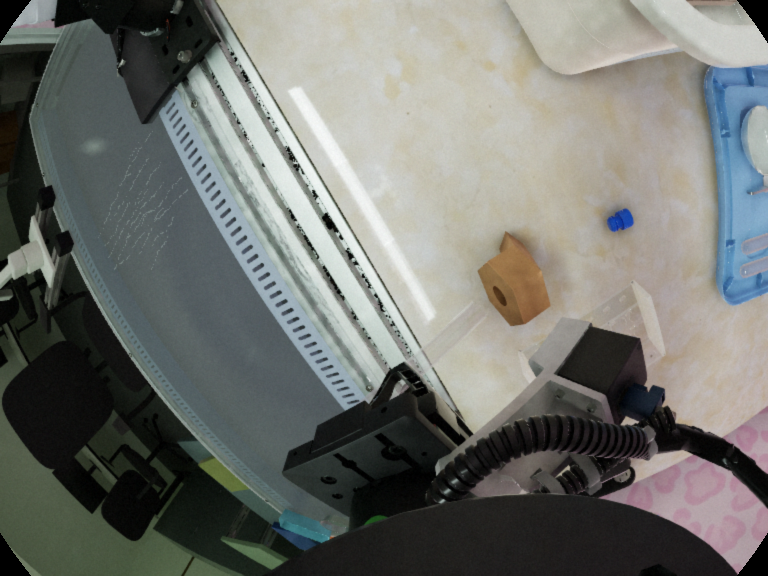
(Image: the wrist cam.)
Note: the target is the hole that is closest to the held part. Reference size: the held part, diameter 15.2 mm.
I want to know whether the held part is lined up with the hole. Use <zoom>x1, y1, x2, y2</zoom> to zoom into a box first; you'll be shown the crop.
<zoom>390, 240, 540, 390</zoom>
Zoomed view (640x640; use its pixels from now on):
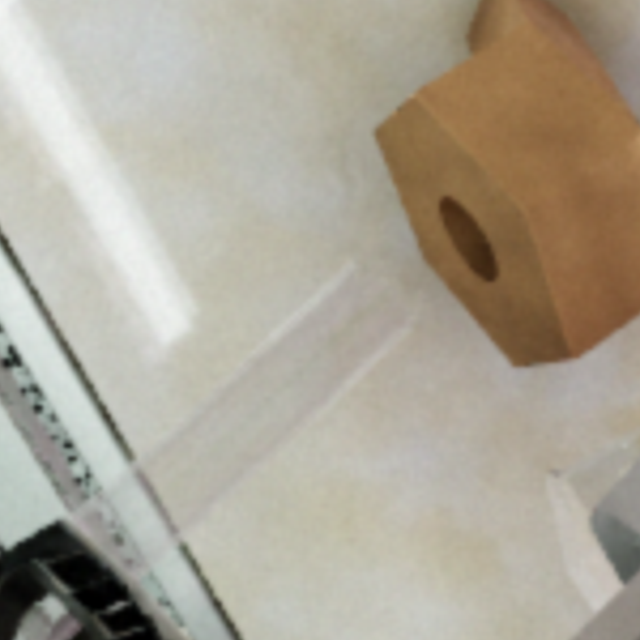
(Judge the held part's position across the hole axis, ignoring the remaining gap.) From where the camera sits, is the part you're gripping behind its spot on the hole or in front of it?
Behind
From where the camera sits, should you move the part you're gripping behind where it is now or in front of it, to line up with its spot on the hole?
In front
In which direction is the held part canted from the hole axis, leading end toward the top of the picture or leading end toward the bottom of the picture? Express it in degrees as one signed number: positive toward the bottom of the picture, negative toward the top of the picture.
-11
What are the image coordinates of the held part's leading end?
(381, 294)
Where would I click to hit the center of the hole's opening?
(468, 239)
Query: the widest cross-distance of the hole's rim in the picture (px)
98
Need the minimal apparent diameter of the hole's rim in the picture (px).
32
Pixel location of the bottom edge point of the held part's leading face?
(412, 328)
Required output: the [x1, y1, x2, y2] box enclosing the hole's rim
[439, 196, 498, 281]
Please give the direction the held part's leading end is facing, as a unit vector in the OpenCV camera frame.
[0.75, -0.65, 0.08]
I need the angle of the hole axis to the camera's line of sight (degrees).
71
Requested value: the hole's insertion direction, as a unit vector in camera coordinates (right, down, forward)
[0.86, -0.50, 0.03]
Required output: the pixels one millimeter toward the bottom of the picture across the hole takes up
6.1
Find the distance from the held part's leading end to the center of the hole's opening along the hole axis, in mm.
17
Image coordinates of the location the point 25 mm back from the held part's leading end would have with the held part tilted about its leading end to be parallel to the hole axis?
(253, 374)
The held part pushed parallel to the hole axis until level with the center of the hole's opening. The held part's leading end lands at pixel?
(462, 242)
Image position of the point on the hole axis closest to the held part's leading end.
(386, 292)
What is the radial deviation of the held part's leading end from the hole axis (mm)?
3
